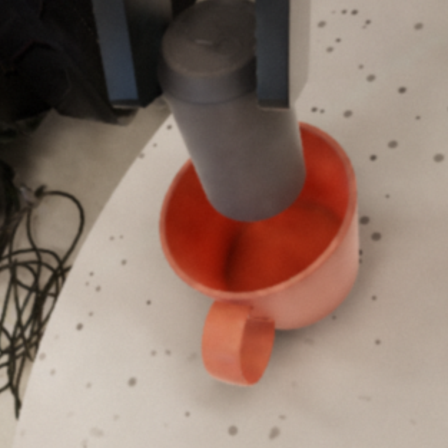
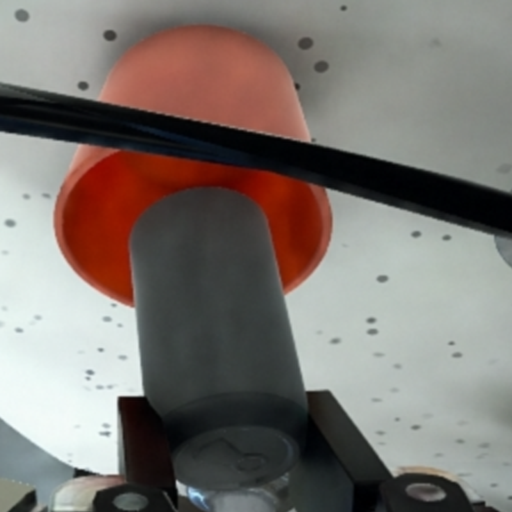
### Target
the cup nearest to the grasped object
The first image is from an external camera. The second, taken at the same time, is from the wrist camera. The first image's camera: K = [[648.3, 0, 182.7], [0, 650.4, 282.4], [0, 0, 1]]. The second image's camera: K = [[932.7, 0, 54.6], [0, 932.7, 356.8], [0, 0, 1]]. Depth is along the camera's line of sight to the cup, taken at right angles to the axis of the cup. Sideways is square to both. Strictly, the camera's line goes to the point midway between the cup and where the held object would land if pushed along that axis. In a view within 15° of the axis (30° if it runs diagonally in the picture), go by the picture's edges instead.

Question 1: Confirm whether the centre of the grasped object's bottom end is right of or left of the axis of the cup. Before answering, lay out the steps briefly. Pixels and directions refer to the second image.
Leading end at (197, 231), cup at (189, 235)
Gap along the axis ≈ 3.3 mm
Pushed straight in, it lands at (197, 219)
Its miss has a component of 7.5 px right
Scale that way ≈ 4.89 px/mm
Offset = 7.5 / 4.89 = 1.5 mm
Answer: right

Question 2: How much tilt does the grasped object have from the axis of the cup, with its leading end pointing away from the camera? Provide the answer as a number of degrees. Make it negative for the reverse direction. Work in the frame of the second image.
+1

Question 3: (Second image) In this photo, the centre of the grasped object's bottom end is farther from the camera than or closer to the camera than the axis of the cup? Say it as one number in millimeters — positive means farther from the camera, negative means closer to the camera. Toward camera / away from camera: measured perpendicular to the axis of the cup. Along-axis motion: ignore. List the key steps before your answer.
The second image: leading end at (197, 231), cup at (189, 235)
The first image: leading end at (255, 181), cup at (251, 203)
Let g be the gap along the axis, d the offset away from the second image's camera, and s the offset to the right in the second image
s ≈ 1.5 mm
In the second image it looks -0.9 mm out along the axis: 0.74 g + 0.67 d = -0.9
In the first image it looks 4.5 mm out along the axis: 0.6 g - 0.65 d - 0.47 s = 4.5
Solving: g = 3.3 mm, d = -5.0 mm
Answer: -5.0

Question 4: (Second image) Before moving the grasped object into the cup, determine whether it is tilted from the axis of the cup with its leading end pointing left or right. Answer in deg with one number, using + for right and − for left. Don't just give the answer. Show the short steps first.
Leading end at (197, 231)
50 mm back along its center line: (230, 444)
If it were straight, that would be at (185, 447)
The difference has a component of 45.2 px right
At about 5.92 px/mm, that's 45.2 / 5.92 = 7.6 mm
Its rear end leans asin(7.6 / 50) = 9° that way, so its leading end points left
Answer: -9

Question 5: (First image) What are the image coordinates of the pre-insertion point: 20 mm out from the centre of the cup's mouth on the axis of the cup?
(226, 163)

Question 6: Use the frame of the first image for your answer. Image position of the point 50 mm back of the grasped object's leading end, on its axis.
(216, 47)

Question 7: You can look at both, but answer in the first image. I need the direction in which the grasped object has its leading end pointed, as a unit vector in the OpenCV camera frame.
[0.26, 0.42, 0.87]

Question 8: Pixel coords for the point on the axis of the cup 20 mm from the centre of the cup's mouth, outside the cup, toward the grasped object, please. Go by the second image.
(184, 311)

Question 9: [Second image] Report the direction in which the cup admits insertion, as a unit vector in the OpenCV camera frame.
[0.13, -0.82, 0.56]

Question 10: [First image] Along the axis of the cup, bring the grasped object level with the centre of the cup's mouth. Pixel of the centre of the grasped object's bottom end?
(259, 187)

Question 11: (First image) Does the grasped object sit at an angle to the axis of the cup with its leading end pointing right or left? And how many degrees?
left, 8°

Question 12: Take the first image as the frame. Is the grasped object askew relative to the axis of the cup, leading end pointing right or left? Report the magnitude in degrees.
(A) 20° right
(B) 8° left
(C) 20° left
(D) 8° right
B
